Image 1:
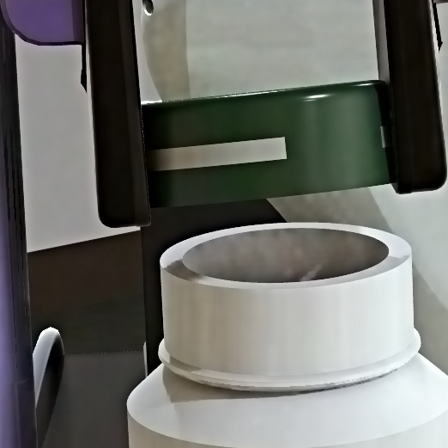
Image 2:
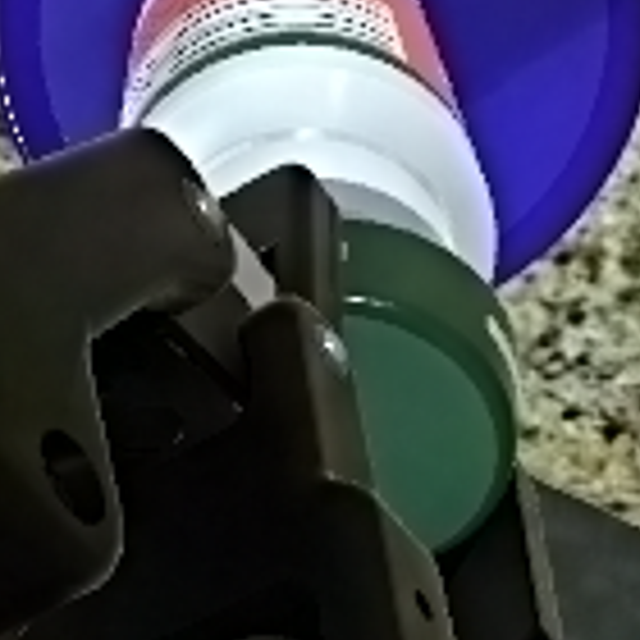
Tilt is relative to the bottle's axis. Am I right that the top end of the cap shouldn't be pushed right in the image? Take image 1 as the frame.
No
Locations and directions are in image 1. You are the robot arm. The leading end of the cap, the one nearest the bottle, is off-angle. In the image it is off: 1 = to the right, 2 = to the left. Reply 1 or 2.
1
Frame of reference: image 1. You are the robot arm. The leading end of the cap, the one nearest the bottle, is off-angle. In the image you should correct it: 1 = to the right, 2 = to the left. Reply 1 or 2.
2
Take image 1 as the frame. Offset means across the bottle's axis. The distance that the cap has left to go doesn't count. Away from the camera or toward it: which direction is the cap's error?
Toward the camera.
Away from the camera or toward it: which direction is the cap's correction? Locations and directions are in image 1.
Away from the camera.
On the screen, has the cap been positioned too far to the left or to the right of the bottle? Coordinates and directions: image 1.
It has been positioned too far to the left.
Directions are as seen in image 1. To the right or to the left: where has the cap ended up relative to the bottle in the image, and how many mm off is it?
To the left, 1.6 mm
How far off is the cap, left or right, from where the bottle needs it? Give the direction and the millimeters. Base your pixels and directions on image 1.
1.6 mm left
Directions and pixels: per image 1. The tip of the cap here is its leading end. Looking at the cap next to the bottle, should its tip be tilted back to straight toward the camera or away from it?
Its tip should be tilted back away from the camera.
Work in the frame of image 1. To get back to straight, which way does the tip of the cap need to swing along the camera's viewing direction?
Away from the camera
